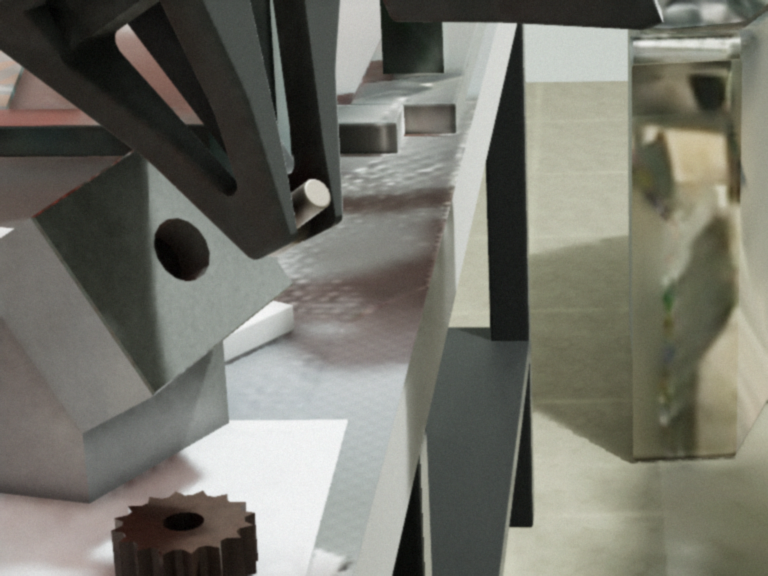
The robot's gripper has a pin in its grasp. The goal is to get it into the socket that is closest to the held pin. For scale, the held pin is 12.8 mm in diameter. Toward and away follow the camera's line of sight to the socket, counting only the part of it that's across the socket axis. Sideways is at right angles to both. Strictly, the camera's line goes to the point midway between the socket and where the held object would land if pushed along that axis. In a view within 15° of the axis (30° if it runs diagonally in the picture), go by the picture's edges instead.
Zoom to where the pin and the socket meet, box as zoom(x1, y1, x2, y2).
zoom(90, 170, 410, 490)
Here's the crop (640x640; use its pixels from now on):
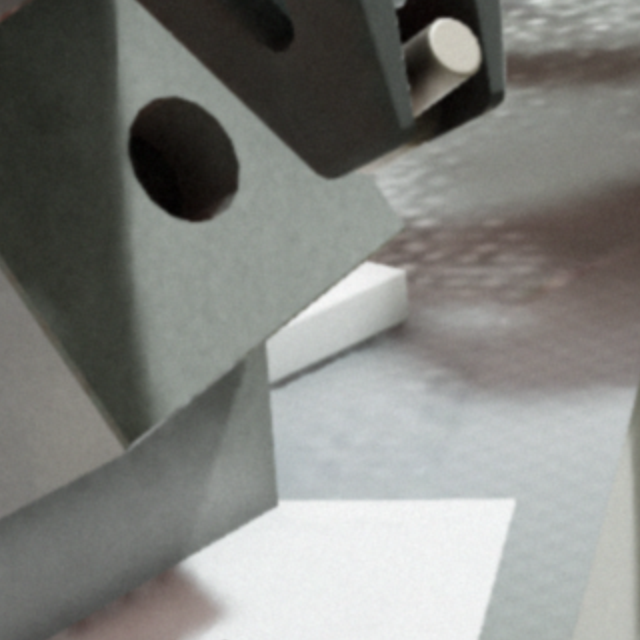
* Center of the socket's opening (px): [184, 159]
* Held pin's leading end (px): [354, 122]
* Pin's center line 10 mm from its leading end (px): [405, 84]
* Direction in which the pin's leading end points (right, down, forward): [-0.59, 0.40, 0.70]
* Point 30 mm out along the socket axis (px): [334, 68]
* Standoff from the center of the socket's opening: 35.0 mm
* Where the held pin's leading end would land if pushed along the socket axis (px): [176, 226]
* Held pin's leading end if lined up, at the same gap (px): [360, 53]
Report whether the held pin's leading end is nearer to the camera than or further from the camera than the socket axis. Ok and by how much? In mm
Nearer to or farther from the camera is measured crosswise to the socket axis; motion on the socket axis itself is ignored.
6.3 mm nearer
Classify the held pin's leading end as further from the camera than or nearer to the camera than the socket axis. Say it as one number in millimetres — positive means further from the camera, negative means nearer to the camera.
-6.3
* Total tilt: 4.6°
